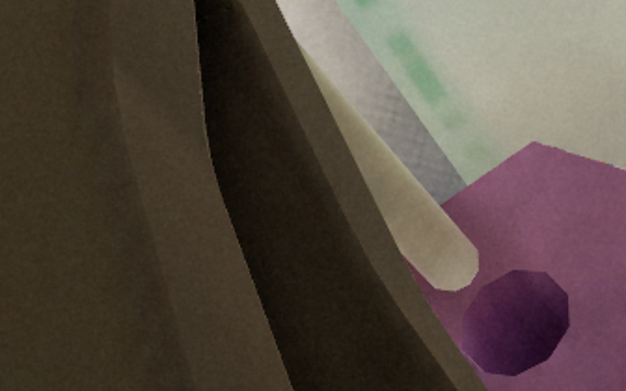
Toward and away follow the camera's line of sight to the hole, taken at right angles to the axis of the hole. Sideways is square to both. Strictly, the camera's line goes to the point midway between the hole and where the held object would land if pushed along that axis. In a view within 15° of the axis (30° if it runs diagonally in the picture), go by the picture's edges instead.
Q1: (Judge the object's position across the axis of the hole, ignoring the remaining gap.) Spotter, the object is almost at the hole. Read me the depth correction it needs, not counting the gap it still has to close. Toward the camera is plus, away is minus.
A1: +2.5 mm
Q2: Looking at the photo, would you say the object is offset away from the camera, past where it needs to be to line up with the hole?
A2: Yes
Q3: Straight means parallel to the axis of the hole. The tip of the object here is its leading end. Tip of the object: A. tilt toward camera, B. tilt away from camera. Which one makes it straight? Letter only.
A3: A
